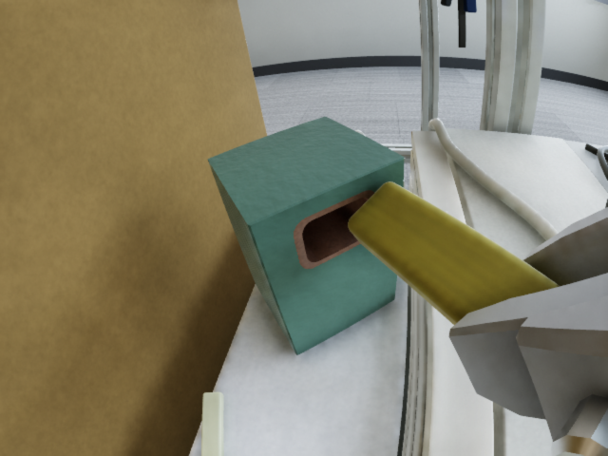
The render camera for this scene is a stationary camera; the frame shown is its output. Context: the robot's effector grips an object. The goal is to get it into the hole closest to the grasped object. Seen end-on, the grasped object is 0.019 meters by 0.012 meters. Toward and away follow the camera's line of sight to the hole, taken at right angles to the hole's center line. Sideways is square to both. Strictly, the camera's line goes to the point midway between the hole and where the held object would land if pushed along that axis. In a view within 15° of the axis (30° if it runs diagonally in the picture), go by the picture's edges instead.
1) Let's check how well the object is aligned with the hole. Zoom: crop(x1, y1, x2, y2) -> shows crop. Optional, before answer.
crop(250, 80, 550, 380)
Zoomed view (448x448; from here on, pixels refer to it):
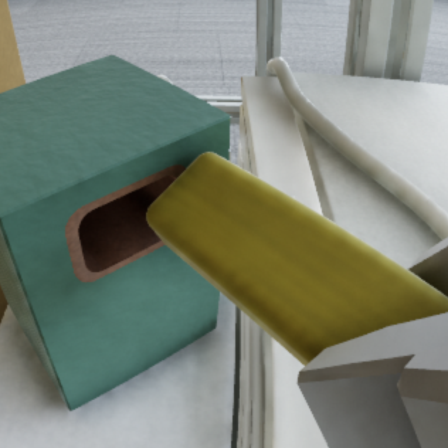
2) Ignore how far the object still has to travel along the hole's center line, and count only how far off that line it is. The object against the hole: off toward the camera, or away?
away
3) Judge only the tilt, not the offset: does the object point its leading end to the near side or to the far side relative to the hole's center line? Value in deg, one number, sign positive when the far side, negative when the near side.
4
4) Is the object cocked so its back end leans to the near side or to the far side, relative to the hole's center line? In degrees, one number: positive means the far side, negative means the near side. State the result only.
-4
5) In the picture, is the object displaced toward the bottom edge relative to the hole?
No
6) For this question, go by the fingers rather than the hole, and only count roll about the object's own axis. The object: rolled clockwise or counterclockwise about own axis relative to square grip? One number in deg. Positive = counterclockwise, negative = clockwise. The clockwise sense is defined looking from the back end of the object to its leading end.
27
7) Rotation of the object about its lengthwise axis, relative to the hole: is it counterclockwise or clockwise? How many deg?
Counterclockwise, 25°
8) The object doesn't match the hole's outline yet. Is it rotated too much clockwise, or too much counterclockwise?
It's rotated too much counterclockwise.
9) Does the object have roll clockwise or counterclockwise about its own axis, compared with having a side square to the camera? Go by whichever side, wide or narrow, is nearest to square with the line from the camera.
Clockwise
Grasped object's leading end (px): [182, 194]
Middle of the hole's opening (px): [133, 225]
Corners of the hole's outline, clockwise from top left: [75, 217], [179, 170], [180, 230], [87, 278]
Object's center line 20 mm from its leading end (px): [253, 244]
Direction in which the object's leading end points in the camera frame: [-0.45, -0.46, 0.77]
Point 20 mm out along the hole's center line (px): [195, 287]
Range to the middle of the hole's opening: 9.2 cm
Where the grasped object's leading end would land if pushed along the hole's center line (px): [176, 189]
